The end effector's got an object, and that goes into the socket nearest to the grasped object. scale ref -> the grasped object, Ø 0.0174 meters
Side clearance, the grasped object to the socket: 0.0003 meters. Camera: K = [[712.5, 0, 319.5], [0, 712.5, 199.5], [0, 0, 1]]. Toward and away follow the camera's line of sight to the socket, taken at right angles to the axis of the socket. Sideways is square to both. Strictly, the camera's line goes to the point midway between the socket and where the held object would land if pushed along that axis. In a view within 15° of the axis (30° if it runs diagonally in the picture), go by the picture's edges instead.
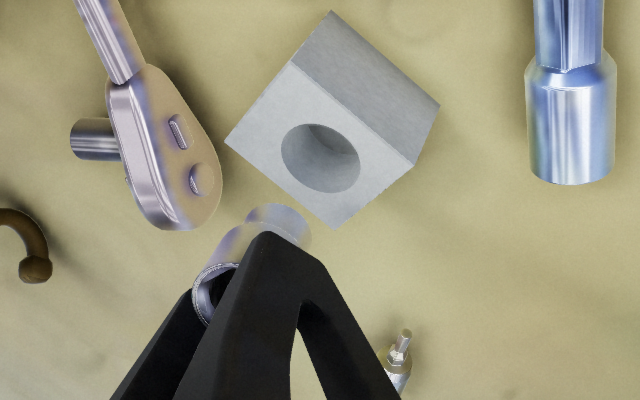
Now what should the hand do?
Tilt the object's rear end 15° away from the camera, pivoting on its leading end. Move the object 6 mm towards the camera. Then slide it straight in.
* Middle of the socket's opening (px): (320, 159)
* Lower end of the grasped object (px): (277, 234)
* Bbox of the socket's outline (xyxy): [281, 123, 360, 193]
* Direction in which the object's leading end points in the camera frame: [0.22, -0.46, 0.86]
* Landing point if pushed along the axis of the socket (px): (311, 177)
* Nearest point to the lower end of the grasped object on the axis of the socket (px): (286, 216)
